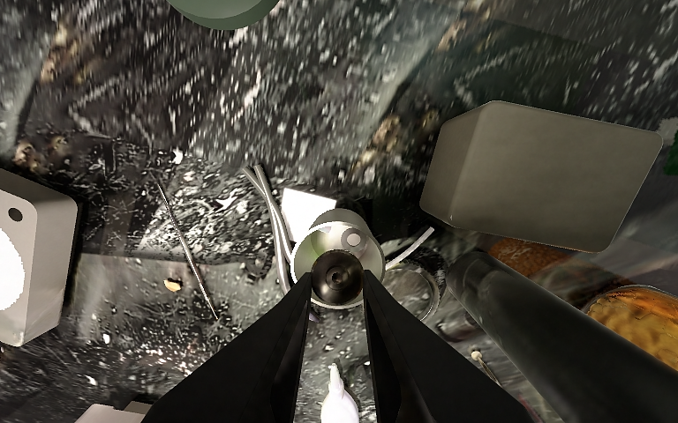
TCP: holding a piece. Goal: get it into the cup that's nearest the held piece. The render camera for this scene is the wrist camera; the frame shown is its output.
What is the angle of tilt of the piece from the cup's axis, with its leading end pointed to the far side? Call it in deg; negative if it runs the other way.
19

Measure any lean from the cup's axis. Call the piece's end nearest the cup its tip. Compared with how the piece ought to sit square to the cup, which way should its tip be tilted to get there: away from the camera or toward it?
Toward it

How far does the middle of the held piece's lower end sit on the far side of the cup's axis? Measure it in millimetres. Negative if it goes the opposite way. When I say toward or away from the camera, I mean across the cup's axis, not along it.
0

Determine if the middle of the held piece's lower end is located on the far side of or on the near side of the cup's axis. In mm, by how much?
0 mm

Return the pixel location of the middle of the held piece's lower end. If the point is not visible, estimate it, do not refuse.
(337, 275)

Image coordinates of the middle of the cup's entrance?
(337, 267)

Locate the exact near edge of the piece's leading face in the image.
(338, 248)

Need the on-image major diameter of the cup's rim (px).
89 px

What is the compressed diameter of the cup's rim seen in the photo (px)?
81 px

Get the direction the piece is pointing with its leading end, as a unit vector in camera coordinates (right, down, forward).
[0.00, 0.12, 0.99]

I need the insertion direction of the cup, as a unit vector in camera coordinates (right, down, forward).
[0.02, -0.22, 0.98]

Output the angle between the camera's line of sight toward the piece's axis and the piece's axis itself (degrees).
11 degrees

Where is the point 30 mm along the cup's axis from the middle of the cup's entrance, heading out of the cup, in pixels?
(335, 298)

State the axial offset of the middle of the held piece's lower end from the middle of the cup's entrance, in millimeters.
9 mm

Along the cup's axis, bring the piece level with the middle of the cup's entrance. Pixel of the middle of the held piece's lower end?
(337, 268)

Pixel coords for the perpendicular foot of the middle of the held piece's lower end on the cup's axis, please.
(337, 274)

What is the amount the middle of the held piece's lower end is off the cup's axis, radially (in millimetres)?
0 mm
